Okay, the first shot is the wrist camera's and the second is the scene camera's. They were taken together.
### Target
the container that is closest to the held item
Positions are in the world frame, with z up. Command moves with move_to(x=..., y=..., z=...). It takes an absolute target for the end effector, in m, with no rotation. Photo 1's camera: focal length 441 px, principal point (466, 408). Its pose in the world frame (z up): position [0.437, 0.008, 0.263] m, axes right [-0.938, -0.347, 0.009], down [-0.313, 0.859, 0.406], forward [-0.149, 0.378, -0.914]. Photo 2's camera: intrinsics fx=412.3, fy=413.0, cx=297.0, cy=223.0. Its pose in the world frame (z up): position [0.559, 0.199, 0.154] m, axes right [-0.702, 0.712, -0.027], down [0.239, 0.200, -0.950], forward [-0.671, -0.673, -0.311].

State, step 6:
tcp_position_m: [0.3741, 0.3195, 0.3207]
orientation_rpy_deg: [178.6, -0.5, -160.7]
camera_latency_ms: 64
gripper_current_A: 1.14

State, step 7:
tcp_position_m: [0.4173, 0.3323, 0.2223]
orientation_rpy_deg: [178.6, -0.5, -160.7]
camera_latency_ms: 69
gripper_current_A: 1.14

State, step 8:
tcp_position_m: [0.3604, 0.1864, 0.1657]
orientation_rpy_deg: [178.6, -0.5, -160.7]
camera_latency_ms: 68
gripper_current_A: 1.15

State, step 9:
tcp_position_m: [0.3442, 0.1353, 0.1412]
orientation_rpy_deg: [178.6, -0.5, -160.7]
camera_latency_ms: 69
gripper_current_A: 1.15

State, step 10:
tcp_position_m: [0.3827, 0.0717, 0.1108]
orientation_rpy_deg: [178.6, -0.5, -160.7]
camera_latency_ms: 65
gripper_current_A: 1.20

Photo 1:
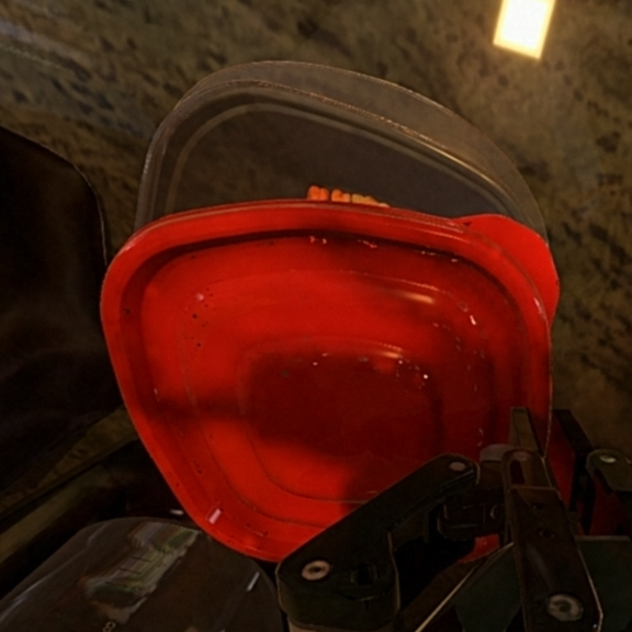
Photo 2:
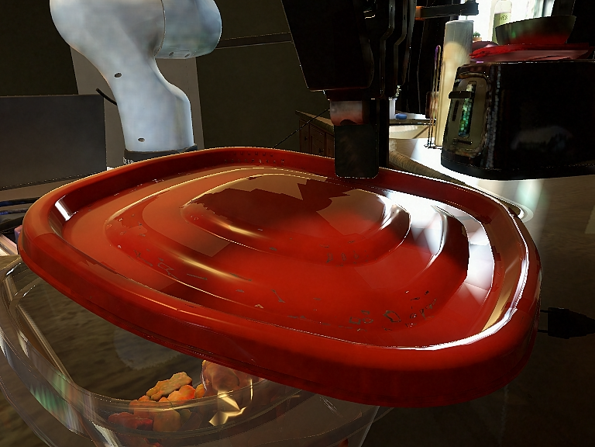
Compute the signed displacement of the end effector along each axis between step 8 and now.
[0.0223, -0.1147, -0.0549]
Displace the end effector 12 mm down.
move_to(x=0.3827, y=0.0717, z=0.0988)
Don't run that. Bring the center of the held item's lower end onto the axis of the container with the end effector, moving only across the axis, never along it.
move_to(x=0.4013, y=0.0467, z=0.1108)
